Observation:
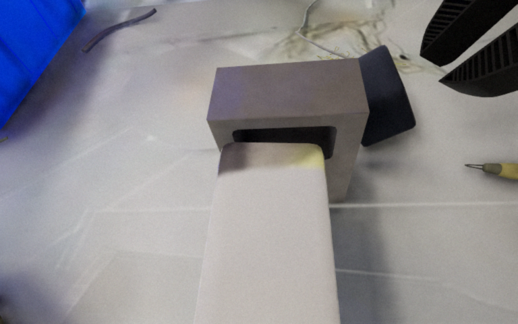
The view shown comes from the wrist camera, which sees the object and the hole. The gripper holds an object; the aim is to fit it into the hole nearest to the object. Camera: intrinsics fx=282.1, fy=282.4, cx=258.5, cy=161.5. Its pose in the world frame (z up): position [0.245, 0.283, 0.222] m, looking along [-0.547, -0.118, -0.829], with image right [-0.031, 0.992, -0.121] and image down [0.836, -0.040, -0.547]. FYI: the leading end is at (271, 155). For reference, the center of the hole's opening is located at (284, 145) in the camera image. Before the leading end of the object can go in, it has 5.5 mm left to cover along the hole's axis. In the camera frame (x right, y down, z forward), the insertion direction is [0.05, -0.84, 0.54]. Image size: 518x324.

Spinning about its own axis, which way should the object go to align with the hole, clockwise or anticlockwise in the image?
It should go anticlockwise.
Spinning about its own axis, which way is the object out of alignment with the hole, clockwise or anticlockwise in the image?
It's out clockwise.
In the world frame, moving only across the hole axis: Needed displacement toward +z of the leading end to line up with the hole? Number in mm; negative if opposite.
2.4
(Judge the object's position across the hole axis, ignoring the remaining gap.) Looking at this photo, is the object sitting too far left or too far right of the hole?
It's sitting too far left.
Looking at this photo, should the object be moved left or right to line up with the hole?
It should be moved right.
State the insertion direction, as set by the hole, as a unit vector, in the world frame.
[-1.00, 0.02, 0.00]
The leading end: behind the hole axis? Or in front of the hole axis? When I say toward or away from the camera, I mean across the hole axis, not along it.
behind
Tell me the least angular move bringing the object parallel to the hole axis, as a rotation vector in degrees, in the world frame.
[0, 1, -1]
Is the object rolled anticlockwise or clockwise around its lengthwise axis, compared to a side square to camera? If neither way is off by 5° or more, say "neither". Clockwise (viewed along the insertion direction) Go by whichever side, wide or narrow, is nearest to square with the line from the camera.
neither
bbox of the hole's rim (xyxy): [230, 125, 337, 161]
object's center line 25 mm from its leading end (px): (270, 191)
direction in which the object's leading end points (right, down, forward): [0.04, -0.83, 0.55]
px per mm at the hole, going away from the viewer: 1.0
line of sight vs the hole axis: 54°
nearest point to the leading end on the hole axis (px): (284, 152)
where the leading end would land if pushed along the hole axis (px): (271, 148)
